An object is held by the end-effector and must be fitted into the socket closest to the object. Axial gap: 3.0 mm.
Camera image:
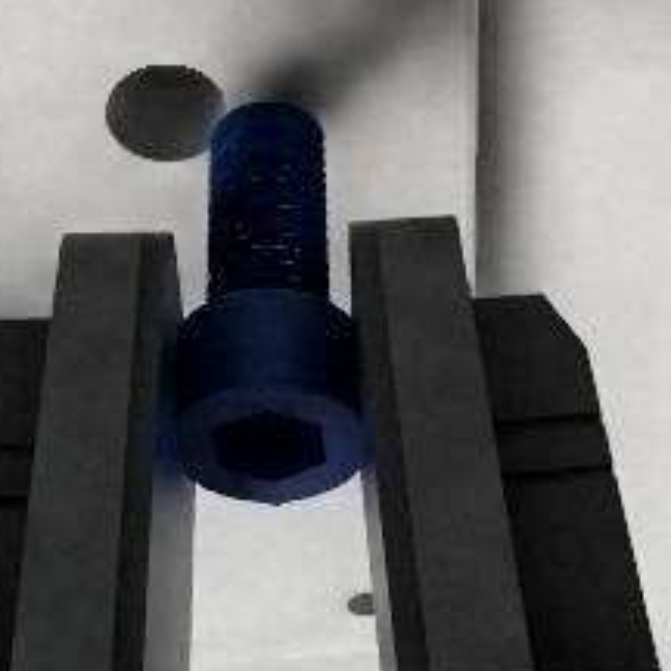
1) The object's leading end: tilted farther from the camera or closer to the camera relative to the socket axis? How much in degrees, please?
closer, 5 deg
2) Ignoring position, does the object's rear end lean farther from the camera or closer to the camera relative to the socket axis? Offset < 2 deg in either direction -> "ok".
farther
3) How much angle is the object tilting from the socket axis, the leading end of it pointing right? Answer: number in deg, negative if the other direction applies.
1
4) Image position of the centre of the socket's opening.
(167, 114)
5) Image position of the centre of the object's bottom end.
(267, 137)
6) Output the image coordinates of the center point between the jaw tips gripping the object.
(268, 403)
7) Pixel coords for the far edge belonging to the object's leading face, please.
(266, 177)
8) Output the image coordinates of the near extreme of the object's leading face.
(267, 95)
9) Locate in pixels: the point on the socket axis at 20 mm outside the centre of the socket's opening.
(163, 302)
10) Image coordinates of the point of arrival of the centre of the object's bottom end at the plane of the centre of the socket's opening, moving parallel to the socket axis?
(266, 111)
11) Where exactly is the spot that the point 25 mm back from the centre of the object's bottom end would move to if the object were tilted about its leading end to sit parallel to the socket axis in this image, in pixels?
(279, 386)
